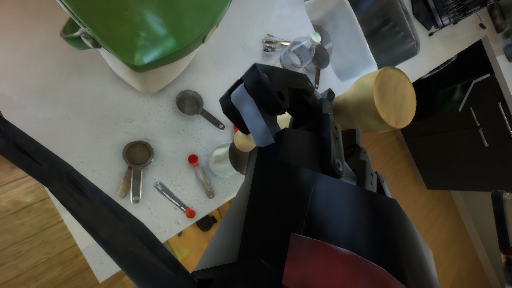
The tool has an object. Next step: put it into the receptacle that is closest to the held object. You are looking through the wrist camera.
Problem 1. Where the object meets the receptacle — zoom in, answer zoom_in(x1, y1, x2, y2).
zoom_in(190, 80, 300, 190)
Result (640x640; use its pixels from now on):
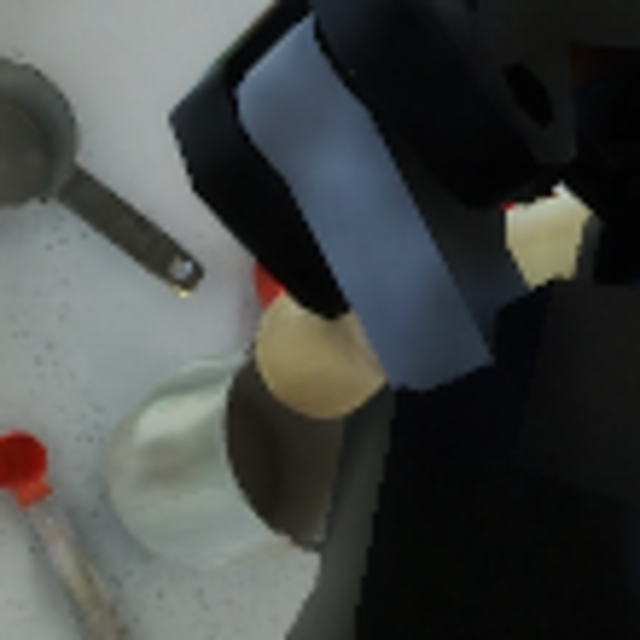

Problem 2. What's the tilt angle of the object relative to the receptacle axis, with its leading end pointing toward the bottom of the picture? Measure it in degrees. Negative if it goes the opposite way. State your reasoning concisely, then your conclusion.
Leading end at [319, 350]
30 mm back along its center line: [353, 340]
If it were straight, that would be at [359, 333]
The difference has a component of 5.1 px toward the bottom of the picture
At about 3.42 px/mm, that's 5.1 / 3.42 = 1.5 mm
Its tail end leans asin(1.5 / 30) = 3° that way, so its leading end points toward the top of the picture
=> -3

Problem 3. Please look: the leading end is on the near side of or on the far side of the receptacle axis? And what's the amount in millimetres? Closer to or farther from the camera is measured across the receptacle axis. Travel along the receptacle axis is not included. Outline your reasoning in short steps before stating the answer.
Leading end at [319, 350], receptacle at [343, 430]
Gap along the axis ≈ 3.7 mm
Pushed straight in, it lands at [315, 352]
Its miss has a component of 0.4 px to the near side
Scale that way ≈ 2.88 px/mm
Offset = 0.4 / 2.88 = 0.1 mm
=> 0.1 mm to the near side

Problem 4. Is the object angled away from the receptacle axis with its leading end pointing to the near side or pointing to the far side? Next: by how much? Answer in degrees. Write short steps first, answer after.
If it were straight, the object would be seen about 25° from end-on
It's seen about 20° from end-on
Its tail end leans 25 - 20 = 5° to the near side, so its leading end points to the far side
=> 5 degrees to the far side

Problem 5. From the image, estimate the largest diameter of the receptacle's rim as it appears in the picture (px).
247

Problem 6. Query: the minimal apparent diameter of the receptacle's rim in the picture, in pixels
223

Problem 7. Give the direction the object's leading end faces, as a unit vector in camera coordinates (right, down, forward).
[-0.37, 0.08, 0.93]
